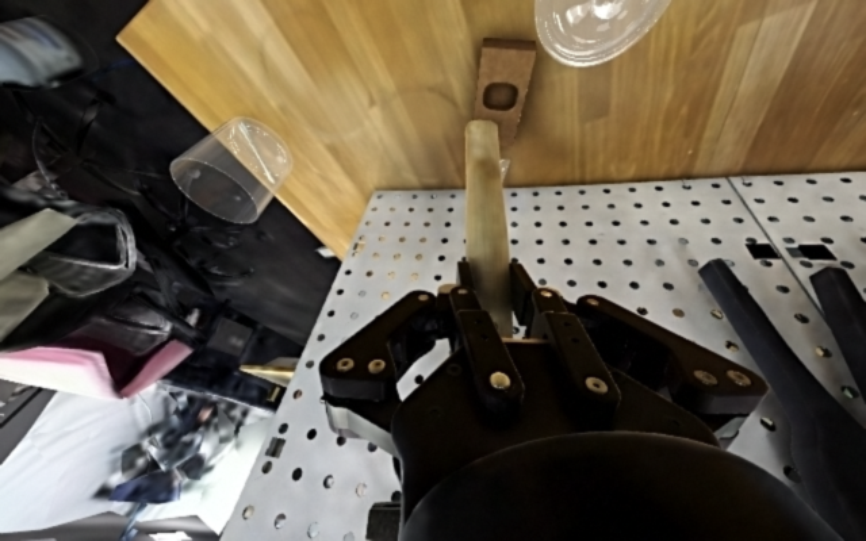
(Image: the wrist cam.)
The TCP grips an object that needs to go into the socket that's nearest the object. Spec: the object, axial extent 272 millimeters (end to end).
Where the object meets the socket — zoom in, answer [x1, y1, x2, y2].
[440, 90, 600, 250]
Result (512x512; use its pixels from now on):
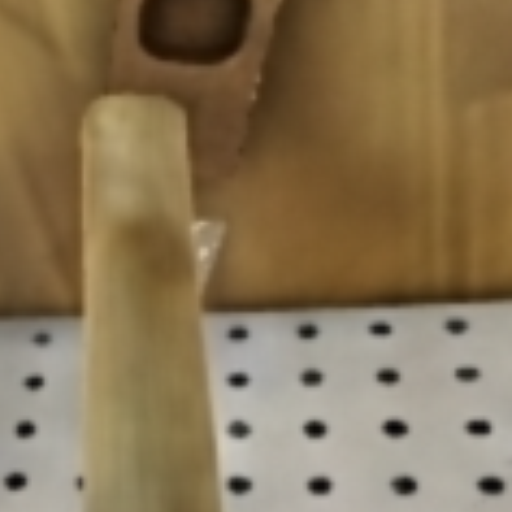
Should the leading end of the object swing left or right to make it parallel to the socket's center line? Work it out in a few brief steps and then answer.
Leading end at (132, 125)
50 mm back along its center line: (138, 259)
If it were straight, that would be at (119, 230)
The difference has a component of 20.8 px right
At about 4.19 px/mm, that's 20.8 / 4.19 = 5.0 mm
Its back end leans asin(5.0 / 50) = 6° that way, so its leading end points left
=> right
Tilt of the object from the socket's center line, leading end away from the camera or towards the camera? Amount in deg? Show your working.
If it were straight, the object would be seen about 26° from end-on
It's seen about 36° from end-on
Its back end leans 36 - 26 = 10° away from the camera, so its leading end points towards the camera
=> towards, 10 degrees
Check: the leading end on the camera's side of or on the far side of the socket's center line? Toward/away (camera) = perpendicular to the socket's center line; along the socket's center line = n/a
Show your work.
Leading end at (132, 125), socket at (193, 20)
Gap along the axis ≈ 32.2 mm
Pushed straight in, it lands at (139, 70)
Its miss has a component of 50.3 px away from the camera
Scale that way ≈ 3.81 px/mm
Offset = 50.3 / 3.81 = 13.2 mm
=> far side
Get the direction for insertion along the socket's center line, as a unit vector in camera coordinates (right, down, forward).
[0.17, -0.80, 0.58]
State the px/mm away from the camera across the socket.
4.0
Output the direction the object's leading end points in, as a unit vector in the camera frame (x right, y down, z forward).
[0.05, -0.89, 0.46]
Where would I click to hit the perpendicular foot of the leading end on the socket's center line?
(190, 74)
